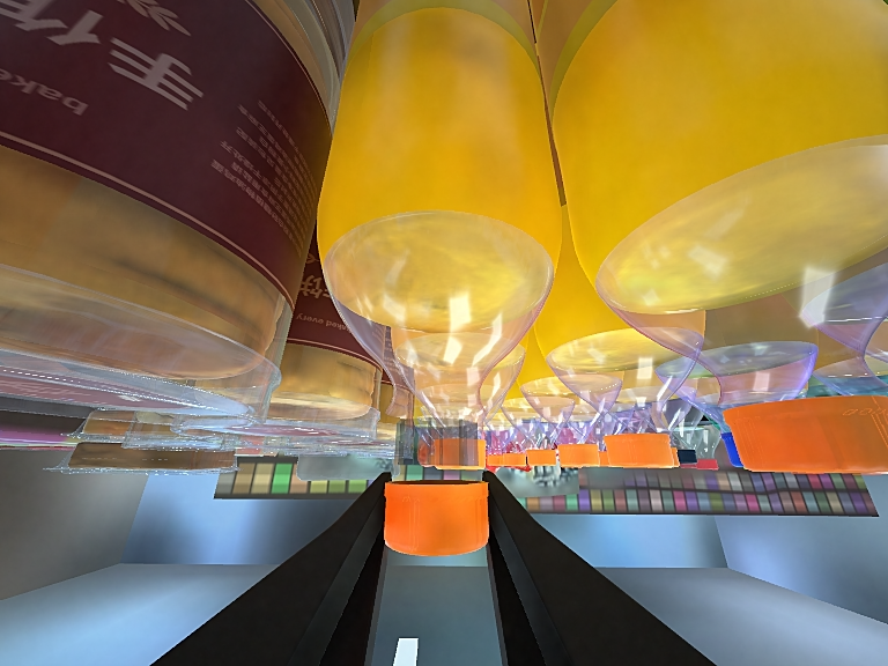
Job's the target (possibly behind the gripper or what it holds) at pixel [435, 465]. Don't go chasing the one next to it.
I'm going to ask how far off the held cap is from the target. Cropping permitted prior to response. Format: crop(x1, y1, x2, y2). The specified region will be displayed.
crop(350, 410, 530, 590)
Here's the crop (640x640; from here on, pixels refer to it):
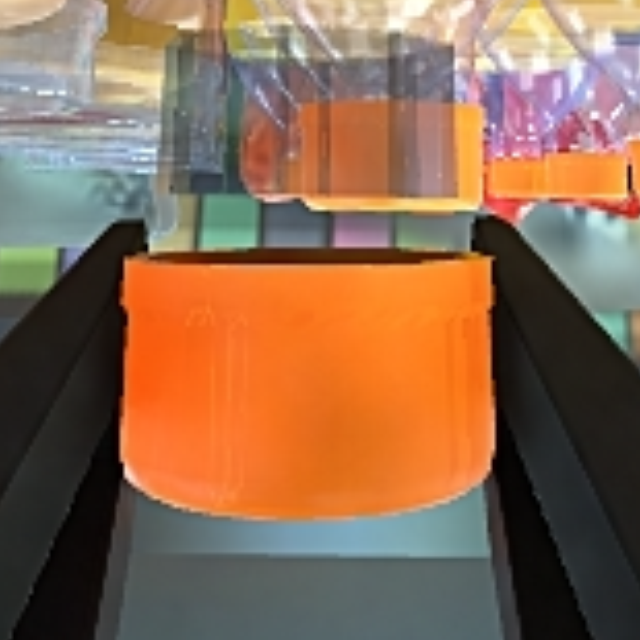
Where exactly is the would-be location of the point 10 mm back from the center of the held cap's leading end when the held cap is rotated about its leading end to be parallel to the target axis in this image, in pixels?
[306, 388]
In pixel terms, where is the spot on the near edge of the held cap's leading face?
[309, 267]
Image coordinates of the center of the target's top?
[304, 196]
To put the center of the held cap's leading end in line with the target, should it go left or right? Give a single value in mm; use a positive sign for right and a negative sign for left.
0
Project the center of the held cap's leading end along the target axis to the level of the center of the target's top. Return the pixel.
[310, 196]
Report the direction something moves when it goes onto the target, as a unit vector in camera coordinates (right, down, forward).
[0.01, -0.92, 0.38]
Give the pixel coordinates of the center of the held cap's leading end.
[308, 255]
